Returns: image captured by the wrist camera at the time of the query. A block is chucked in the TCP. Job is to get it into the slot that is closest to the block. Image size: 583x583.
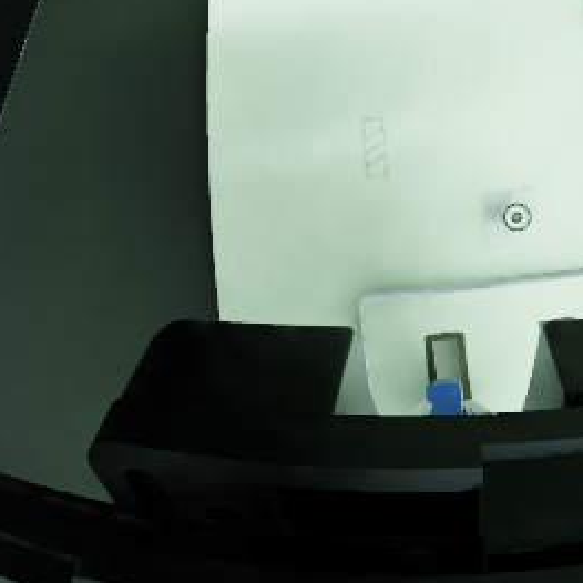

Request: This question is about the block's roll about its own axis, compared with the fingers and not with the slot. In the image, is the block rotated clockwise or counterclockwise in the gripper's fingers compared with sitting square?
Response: counterclockwise
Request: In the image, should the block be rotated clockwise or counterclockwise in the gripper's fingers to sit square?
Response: clockwise
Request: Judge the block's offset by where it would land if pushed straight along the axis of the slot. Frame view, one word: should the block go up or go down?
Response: up
